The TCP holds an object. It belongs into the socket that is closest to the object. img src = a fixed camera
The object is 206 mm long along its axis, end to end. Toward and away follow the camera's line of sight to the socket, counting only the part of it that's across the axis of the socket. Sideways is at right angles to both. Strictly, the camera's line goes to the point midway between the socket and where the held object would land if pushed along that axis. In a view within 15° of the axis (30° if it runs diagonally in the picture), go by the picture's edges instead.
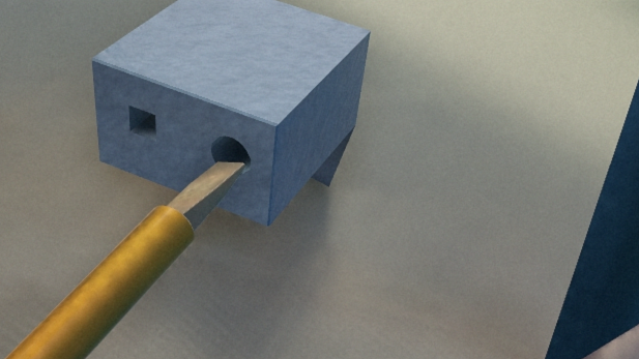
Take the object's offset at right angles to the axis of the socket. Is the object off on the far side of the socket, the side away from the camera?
No
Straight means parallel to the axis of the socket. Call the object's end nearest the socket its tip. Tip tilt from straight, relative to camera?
8.9° toward the camera.
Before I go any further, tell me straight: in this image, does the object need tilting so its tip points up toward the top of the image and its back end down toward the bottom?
No
